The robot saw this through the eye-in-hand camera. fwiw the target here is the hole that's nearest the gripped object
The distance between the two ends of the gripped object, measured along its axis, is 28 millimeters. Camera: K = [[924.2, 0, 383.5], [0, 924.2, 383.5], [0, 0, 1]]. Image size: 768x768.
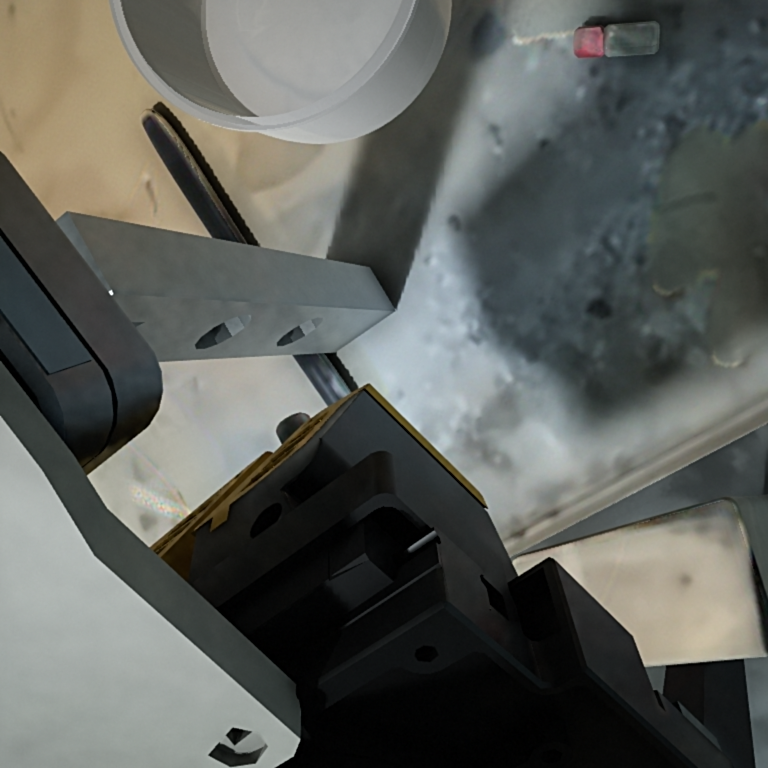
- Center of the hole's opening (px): (223, 332)
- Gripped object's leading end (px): (290, 421)
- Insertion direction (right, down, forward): [-0.51, -0.85, 0.13]
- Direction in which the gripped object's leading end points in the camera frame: [-0.48, -0.82, 0.33]
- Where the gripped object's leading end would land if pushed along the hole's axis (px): (234, 325)
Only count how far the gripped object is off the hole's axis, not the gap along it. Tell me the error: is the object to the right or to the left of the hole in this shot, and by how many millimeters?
To the right, 3.0 millimeters
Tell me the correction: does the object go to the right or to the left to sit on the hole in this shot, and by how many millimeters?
To the left, 3.0 millimeters
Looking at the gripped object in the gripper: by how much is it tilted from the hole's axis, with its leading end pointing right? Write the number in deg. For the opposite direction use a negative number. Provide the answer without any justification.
+2
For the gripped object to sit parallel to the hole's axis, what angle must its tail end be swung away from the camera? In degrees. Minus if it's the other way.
+11
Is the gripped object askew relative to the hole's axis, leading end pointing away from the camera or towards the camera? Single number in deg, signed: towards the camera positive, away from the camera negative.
-11
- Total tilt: 11°
